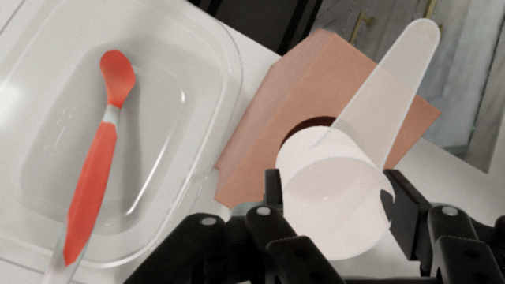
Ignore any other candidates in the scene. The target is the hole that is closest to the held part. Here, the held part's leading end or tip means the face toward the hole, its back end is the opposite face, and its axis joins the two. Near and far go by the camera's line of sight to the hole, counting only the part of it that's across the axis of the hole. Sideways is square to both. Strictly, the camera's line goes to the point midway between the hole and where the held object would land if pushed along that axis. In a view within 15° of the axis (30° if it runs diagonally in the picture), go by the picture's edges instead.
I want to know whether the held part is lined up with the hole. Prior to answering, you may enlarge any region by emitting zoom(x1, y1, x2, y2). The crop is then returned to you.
zoom(220, 40, 400, 220)
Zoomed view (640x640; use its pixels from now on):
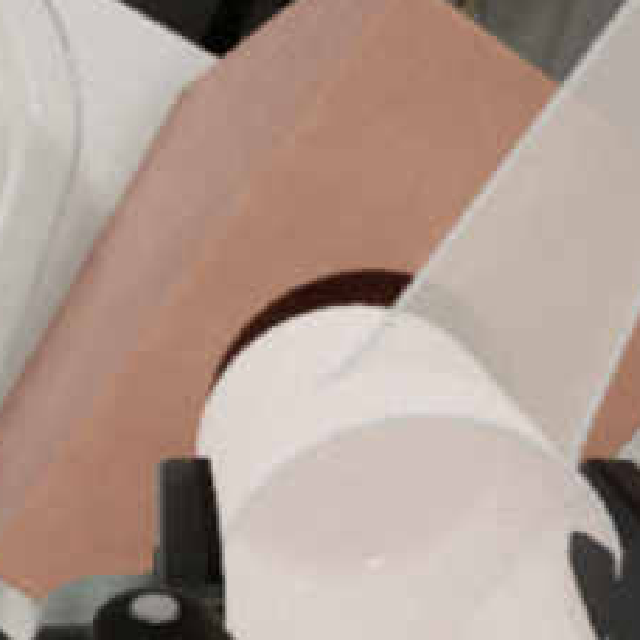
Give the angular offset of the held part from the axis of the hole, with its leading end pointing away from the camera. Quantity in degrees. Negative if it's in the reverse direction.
0
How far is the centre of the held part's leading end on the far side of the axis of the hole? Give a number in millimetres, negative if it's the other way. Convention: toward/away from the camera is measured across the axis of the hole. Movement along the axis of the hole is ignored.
0.6
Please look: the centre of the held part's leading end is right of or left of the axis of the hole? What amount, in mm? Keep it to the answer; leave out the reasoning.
left, 3.6 mm
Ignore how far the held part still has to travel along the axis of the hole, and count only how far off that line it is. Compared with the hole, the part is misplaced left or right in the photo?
Left
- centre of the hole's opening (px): (362, 421)
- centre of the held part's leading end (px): (344, 441)
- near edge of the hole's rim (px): (301, 285)
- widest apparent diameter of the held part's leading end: 292 px
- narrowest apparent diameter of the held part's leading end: 263 px
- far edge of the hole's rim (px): (418, 547)
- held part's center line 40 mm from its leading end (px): (399, 574)
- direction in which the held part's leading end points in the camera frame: [0.00, -0.34, 0.94]
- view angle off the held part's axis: 25°
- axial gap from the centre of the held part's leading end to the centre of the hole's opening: 3.0 mm
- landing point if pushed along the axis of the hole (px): (341, 434)
